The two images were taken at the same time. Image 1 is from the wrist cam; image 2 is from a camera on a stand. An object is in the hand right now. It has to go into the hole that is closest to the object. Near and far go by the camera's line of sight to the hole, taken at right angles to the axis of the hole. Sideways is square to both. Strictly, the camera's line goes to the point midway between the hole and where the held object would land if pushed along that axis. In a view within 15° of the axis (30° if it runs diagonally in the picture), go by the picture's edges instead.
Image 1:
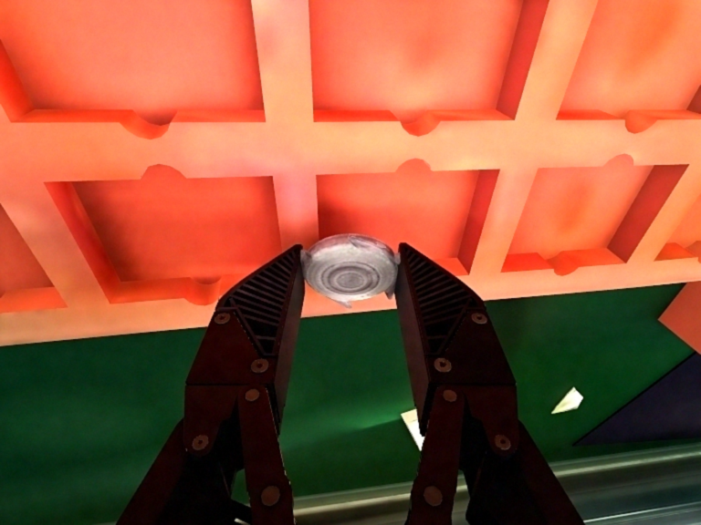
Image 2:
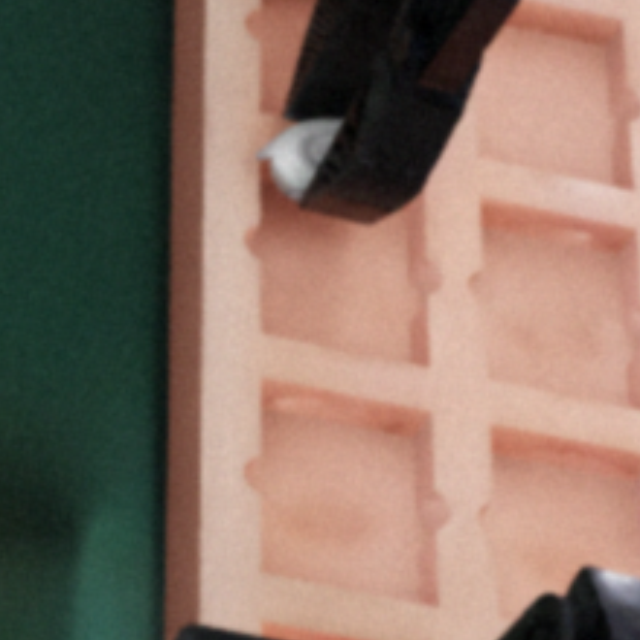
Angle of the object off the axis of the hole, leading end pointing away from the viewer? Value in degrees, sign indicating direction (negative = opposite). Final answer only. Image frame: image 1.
-11.1

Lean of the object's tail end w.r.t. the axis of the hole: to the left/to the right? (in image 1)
left

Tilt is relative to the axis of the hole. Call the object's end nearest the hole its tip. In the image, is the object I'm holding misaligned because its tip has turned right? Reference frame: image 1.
Yes

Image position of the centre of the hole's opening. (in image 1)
(403, 231)

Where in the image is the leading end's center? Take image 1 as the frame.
(350, 261)

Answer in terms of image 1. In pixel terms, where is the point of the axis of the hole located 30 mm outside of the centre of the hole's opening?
(424, 270)

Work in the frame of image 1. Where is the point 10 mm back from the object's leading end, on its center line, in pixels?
(350, 280)

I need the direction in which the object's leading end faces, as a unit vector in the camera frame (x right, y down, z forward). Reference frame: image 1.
[0.00, -0.79, 0.61]

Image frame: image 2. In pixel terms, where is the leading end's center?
(330, 174)

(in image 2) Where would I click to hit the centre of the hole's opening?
(343, 258)

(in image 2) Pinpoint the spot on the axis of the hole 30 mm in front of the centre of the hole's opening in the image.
(376, 205)

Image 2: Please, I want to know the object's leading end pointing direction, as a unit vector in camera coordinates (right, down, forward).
[-0.10, 0.73, 0.67]

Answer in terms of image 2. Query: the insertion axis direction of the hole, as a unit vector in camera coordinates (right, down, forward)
[-0.37, 0.58, 0.72]

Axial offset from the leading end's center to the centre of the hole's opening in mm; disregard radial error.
9.9 mm

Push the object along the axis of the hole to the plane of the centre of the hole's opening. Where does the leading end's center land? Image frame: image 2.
(319, 191)

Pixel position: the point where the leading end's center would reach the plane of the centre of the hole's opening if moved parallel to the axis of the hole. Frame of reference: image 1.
(346, 249)
